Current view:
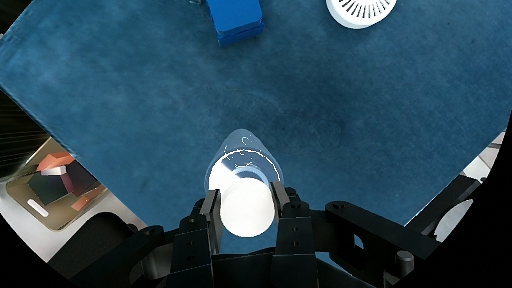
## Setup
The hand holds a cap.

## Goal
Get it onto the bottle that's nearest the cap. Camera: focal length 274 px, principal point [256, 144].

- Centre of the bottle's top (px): [246, 189]
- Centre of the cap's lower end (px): [246, 202]
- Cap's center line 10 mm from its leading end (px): [247, 209]
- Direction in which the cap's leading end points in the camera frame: [-0.06, -0.23, 0.97]
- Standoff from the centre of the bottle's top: 16 mm
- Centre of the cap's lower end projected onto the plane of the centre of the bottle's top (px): [246, 194]

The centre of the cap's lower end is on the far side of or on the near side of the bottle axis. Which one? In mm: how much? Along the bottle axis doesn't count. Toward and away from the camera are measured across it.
3 mm to the far side

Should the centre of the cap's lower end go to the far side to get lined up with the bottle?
No
